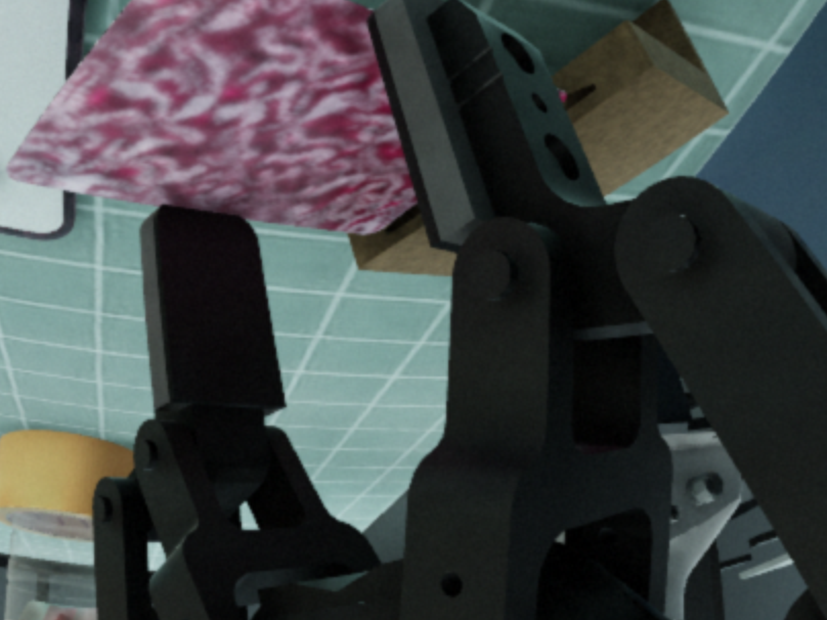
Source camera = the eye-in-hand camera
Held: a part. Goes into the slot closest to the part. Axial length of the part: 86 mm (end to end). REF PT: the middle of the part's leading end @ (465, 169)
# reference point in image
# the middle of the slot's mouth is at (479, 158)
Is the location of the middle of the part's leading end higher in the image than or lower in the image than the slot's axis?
lower
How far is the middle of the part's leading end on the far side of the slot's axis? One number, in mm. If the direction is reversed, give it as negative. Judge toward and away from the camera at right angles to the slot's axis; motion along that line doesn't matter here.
-2.0
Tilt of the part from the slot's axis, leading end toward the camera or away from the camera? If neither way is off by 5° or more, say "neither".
neither
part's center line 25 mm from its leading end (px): (383, 151)
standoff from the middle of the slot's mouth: 6.2 mm
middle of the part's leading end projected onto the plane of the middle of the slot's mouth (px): (483, 173)
